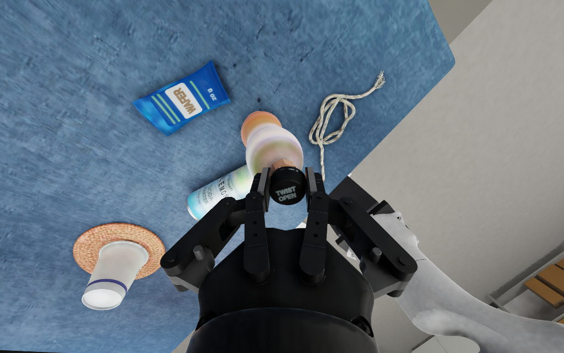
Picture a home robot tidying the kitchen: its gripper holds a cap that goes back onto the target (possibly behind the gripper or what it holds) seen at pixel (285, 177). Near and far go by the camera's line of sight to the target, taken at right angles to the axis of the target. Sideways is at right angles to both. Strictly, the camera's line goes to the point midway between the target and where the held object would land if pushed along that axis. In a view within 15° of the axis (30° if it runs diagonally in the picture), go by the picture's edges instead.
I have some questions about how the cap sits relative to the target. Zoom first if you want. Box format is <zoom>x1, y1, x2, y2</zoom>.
<zoom>230, 130, 330, 230</zoom>
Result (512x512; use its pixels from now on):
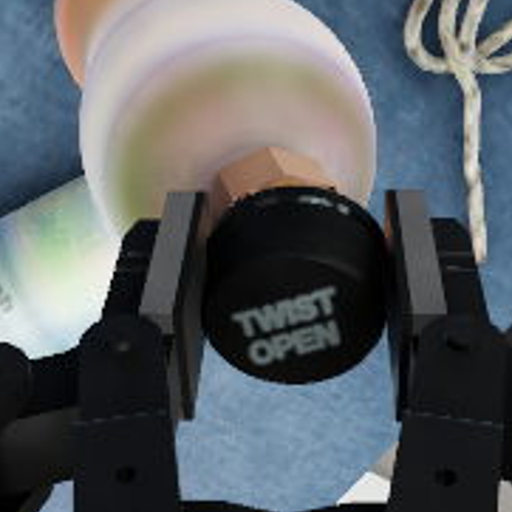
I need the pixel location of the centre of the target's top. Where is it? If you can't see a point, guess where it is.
(285, 240)
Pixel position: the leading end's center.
(296, 259)
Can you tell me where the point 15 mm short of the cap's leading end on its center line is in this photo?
(294, 316)
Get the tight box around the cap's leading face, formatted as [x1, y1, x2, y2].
[205, 185, 388, 325]
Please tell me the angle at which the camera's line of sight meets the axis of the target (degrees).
31°
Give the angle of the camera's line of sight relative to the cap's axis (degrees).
40°
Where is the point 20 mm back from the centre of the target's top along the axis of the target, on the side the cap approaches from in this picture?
(314, 293)
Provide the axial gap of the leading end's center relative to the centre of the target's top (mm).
8.7 mm
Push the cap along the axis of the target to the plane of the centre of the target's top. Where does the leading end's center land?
(284, 237)
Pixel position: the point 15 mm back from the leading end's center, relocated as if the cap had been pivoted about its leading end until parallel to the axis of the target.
(320, 301)
